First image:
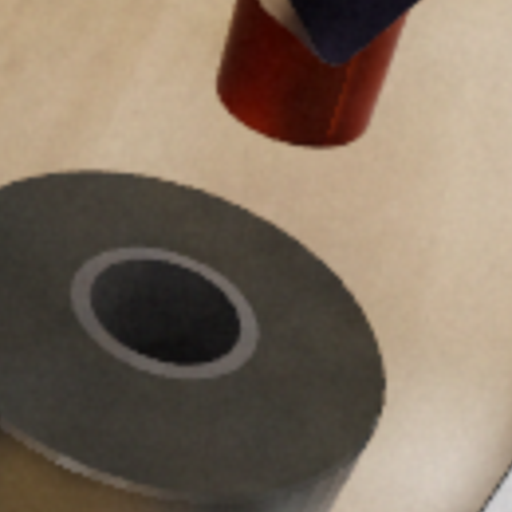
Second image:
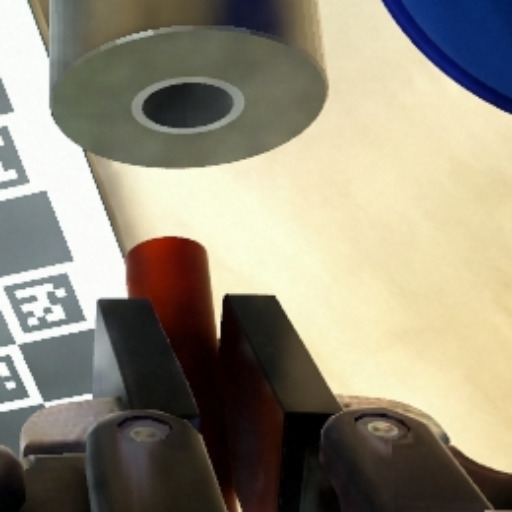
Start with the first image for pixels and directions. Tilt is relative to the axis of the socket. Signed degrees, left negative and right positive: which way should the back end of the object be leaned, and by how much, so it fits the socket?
+4°
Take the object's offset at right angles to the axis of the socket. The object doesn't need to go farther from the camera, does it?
Yes, it does.
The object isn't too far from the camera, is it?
No, it isn't.
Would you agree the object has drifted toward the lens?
Yes
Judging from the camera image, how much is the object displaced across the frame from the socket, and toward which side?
3.6 mm toward the right
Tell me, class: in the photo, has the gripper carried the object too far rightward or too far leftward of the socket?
It has carried it too far rightward.
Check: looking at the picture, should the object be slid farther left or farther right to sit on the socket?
Farther left
